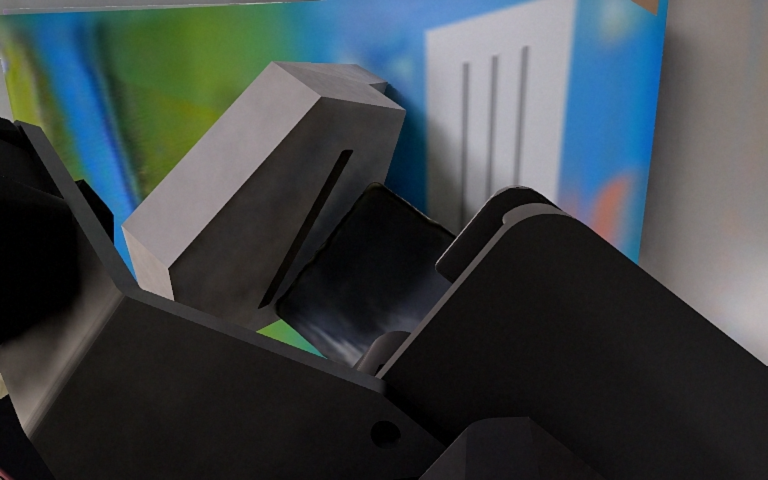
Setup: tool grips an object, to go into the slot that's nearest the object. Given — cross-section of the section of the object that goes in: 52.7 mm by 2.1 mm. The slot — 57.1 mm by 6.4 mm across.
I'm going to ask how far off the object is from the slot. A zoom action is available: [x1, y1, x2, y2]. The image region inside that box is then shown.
[210, 50, 520, 360]
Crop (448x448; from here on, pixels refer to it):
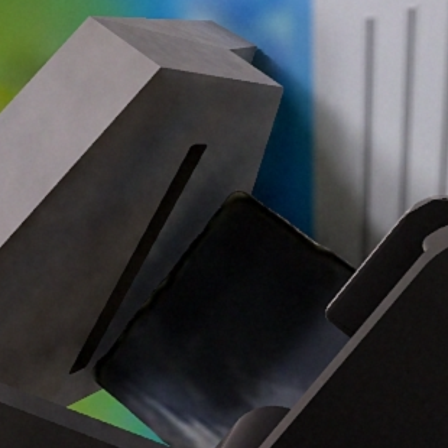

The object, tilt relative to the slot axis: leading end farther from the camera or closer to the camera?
Closer

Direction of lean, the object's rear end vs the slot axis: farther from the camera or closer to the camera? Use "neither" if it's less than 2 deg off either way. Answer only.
Farther

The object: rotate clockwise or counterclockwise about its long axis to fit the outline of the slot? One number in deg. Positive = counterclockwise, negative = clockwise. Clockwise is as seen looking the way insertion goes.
+9

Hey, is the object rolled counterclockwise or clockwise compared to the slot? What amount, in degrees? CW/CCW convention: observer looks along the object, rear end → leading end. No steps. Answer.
Clockwise, 9 deg

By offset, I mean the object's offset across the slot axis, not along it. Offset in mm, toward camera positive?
-4 mm

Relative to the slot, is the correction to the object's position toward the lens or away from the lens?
Toward the lens

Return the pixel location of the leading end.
(156, 283)

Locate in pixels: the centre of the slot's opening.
(133, 266)

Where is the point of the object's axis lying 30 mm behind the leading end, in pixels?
(272, 369)

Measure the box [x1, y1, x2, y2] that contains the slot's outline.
[66, 143, 208, 376]

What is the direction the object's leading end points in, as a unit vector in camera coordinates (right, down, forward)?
[-0.79, -0.60, -0.12]

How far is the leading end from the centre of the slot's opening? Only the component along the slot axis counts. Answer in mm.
4 mm

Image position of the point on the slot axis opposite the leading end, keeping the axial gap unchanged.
(150, 279)

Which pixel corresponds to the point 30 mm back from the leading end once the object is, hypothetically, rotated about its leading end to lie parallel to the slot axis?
(269, 376)

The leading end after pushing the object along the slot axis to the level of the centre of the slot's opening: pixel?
(140, 270)
